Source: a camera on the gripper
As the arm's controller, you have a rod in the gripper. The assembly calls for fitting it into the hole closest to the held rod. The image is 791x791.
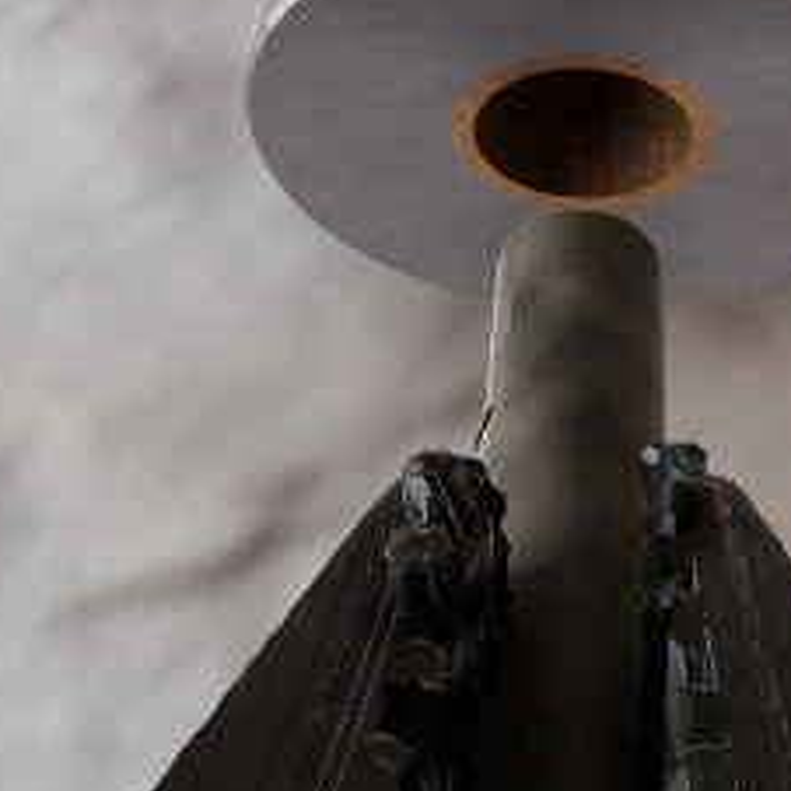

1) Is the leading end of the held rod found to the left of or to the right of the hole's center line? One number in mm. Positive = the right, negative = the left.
0.2

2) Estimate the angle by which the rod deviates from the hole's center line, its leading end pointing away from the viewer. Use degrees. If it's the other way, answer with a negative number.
14

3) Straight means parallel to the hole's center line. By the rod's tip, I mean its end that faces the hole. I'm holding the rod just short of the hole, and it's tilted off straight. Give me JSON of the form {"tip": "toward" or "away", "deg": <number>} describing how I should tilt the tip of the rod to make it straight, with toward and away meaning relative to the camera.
{"tip": "toward", "deg": 14}

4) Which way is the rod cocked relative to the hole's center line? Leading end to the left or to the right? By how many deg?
0°

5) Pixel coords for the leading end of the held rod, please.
[580, 265]

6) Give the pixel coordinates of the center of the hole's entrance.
[583, 136]

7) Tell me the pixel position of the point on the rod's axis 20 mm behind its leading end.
[572, 509]

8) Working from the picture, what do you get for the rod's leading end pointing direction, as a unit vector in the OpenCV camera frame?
[0.03, -0.57, 0.82]

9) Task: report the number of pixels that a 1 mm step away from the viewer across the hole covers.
8.4

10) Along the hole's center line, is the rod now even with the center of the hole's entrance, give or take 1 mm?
no

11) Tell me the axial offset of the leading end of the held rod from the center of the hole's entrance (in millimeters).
10.8

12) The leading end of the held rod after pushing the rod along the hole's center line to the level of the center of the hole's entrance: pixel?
[585, 132]
